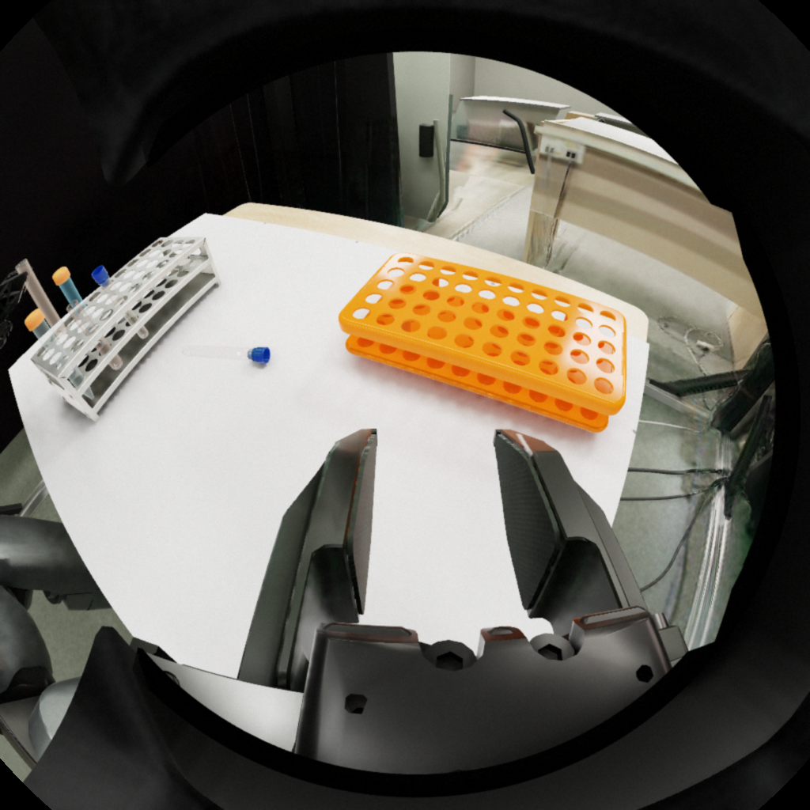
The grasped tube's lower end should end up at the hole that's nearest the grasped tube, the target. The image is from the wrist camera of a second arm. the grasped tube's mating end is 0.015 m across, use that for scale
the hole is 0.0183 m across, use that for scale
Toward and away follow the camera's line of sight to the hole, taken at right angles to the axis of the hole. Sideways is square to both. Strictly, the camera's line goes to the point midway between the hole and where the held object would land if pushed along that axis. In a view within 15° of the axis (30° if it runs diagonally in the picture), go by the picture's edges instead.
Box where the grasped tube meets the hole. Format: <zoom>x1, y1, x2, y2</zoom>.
<zoom>10, 280, 110, 380</zoom>
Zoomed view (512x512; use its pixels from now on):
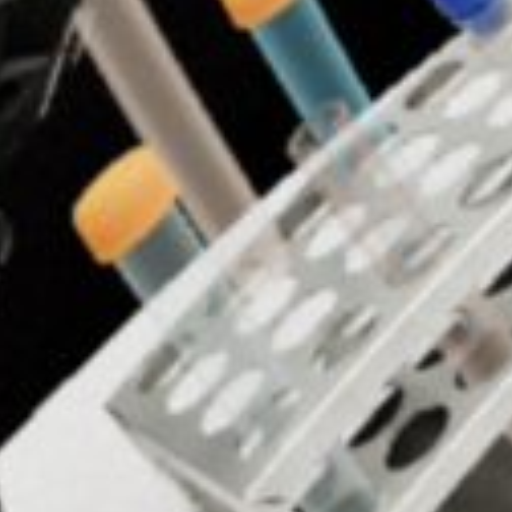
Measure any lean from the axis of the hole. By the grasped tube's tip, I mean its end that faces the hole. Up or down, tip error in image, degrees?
Down 1.8°
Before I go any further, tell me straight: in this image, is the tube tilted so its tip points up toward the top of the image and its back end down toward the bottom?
No
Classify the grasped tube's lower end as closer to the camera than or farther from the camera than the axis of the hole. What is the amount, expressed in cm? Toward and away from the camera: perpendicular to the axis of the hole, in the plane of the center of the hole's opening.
Can't tell exactly from this view: probably between 1.1 cm closer and 0.0 cm. A closer look or another angle would help.
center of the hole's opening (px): (266, 303)
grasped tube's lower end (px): (276, 288)
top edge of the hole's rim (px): (295, 274)
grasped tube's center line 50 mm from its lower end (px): (163, 108)
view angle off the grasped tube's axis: 69.9°
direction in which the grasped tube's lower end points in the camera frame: [0.02, 0.63, 0.78]
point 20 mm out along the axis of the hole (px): (218, 236)
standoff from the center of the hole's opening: 0.2 cm
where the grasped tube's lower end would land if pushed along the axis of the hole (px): (281, 296)
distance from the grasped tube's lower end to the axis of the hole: 0.5 cm
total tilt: 1.9°
